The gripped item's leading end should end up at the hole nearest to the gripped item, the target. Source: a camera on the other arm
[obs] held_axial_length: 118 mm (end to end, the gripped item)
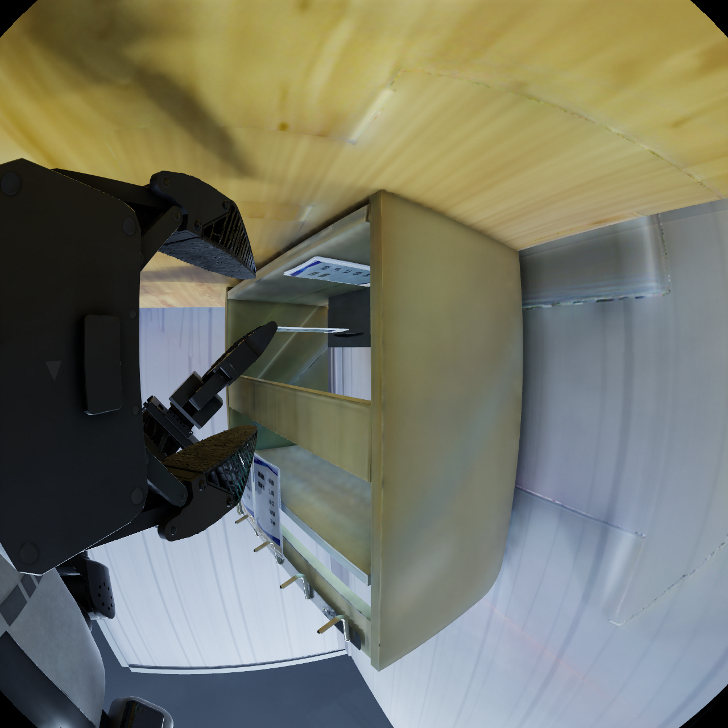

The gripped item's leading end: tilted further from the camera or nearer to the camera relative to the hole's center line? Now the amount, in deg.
9° nearer
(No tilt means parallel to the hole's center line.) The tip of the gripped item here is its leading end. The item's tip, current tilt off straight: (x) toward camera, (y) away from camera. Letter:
x
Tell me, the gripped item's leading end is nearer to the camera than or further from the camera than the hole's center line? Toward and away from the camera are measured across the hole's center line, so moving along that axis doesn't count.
further
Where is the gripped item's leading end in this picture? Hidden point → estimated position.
(339, 331)
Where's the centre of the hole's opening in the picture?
(347, 335)
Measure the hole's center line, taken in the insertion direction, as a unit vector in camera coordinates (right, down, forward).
[0.80, -0.02, 0.60]
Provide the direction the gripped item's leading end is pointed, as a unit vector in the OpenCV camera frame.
[0.89, -0.01, 0.46]
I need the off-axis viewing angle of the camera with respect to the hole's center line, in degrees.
56
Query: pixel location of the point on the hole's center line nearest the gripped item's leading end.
(344, 335)
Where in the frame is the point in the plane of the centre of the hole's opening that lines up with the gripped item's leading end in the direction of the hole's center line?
(342, 331)
